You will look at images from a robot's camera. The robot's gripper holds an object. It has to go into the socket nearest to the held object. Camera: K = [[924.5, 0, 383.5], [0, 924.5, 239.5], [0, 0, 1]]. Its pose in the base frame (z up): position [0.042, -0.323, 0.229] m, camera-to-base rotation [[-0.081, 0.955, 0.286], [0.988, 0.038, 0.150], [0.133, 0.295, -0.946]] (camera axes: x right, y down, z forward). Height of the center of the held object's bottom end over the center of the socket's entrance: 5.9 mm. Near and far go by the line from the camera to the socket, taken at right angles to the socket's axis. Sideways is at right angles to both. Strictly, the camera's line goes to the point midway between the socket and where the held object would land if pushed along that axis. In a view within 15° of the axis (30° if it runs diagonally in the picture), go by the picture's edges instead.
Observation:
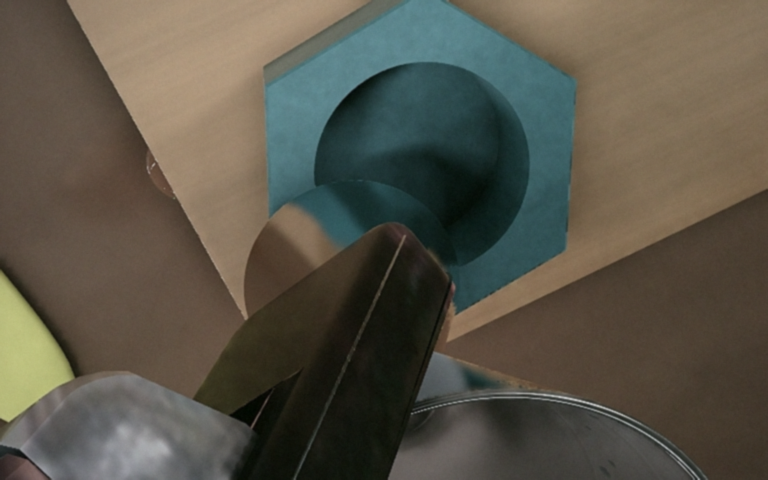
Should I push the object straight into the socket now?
Not yet. Swing the object's back end 4 degrees away from the viewer, pivoting on its leading end. Shift the object 23.3 mm to the right and 13.8 mm toward the viewer. Then push it straight in.
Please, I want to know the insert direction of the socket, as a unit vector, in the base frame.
[0.00, 0.00, -1.00]
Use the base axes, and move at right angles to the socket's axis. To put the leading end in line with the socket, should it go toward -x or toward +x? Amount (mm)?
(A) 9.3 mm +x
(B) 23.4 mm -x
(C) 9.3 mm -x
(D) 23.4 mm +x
B
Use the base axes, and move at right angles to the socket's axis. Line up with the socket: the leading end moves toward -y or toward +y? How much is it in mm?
+y, 13.5 mm
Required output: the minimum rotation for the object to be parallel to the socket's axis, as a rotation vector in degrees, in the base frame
[0, 5, 0]
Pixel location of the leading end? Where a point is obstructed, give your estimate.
[353, 287]
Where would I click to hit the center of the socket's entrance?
[423, 172]
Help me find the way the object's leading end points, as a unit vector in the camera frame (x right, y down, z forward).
[-0.13, -0.22, 0.97]
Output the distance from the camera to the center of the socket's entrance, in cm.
19.1 cm
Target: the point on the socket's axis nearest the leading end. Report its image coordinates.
[428, 179]
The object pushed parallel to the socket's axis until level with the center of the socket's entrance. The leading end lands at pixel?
[350, 277]
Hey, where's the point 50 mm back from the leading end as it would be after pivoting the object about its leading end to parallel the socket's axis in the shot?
[386, 398]
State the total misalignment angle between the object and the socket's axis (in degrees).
5 degrees
